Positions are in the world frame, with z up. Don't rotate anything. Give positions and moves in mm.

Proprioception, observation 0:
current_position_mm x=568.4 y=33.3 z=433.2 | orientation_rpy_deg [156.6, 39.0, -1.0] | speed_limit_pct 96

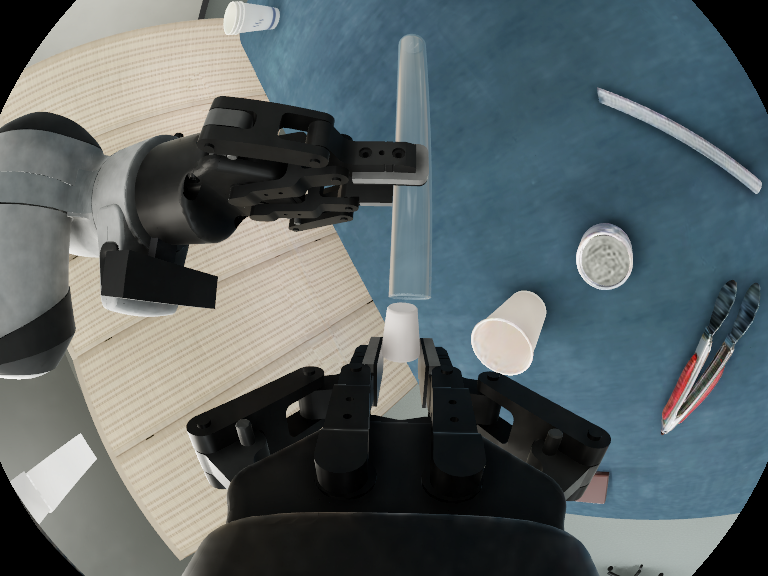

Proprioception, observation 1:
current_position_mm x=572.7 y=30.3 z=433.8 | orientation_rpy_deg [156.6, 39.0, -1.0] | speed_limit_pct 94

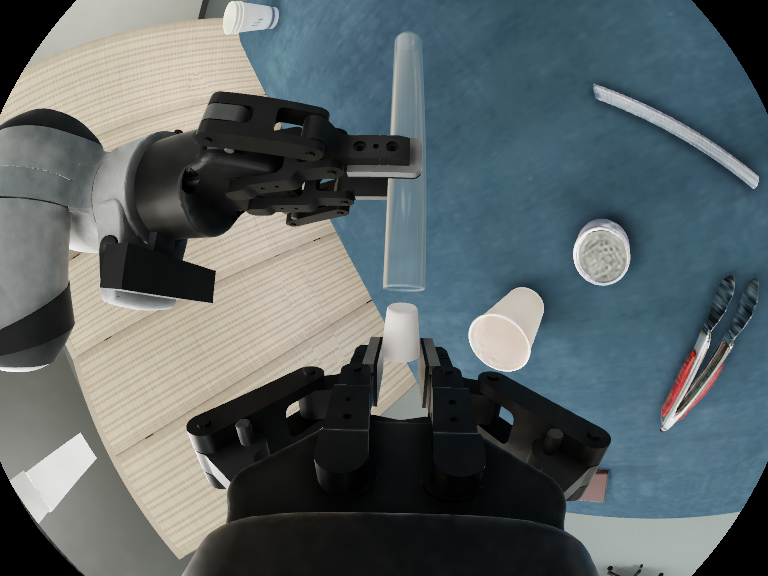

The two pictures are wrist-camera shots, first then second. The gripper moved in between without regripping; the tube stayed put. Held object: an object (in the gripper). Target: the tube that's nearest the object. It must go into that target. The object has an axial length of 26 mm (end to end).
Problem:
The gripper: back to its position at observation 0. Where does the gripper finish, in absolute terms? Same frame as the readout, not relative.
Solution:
x=568.4 y=33.3 z=433.2
